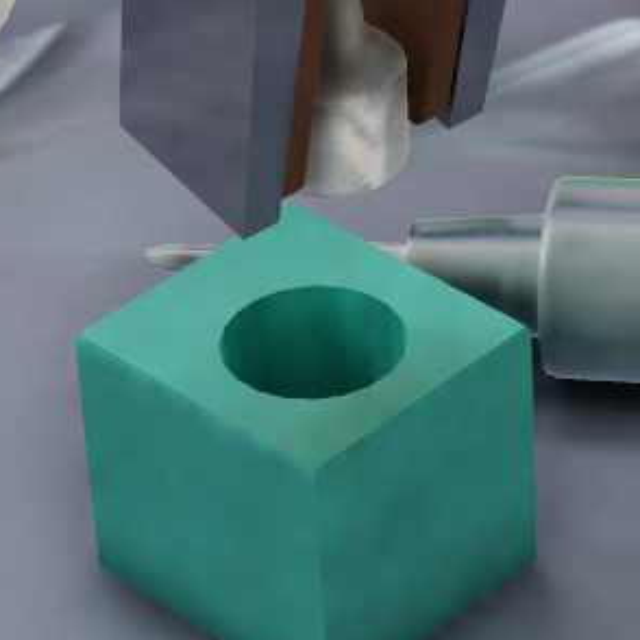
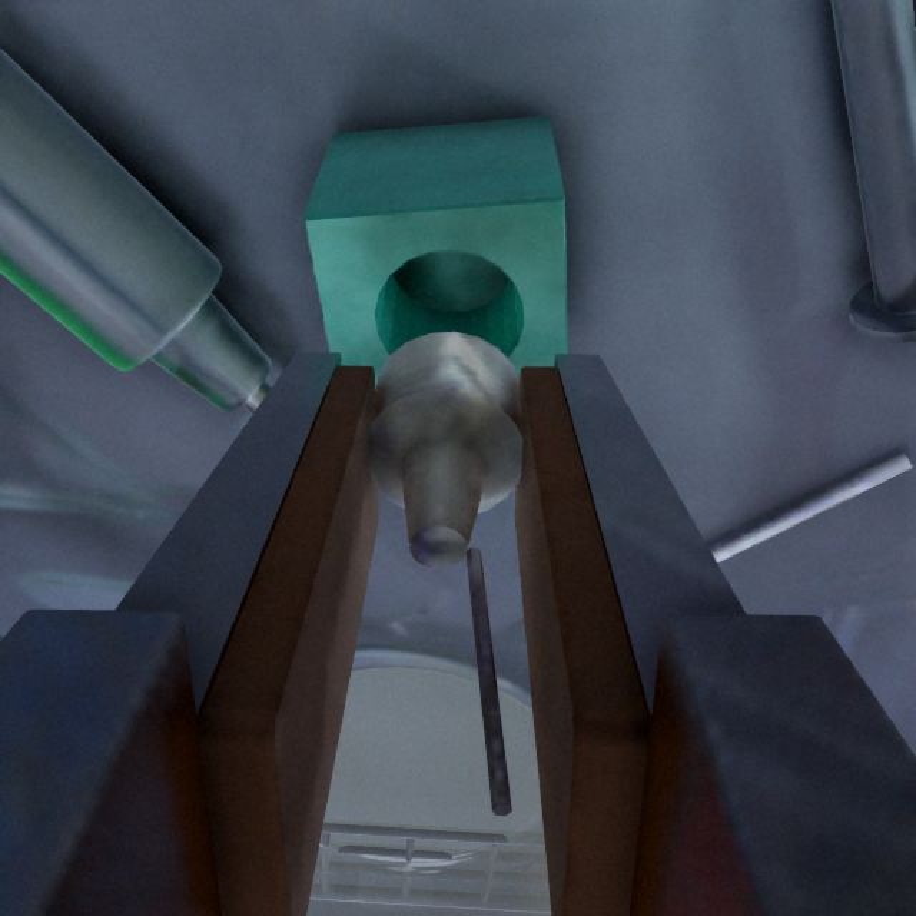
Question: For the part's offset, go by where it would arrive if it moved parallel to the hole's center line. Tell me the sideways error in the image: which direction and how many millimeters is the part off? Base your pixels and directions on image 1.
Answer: Right, 2 mm

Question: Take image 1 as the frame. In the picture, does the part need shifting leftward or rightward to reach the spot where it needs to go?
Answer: It needs shifting leftward.

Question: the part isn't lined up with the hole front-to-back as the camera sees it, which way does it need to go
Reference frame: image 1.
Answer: back, away from the camera

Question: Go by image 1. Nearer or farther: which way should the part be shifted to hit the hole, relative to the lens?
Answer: Farther
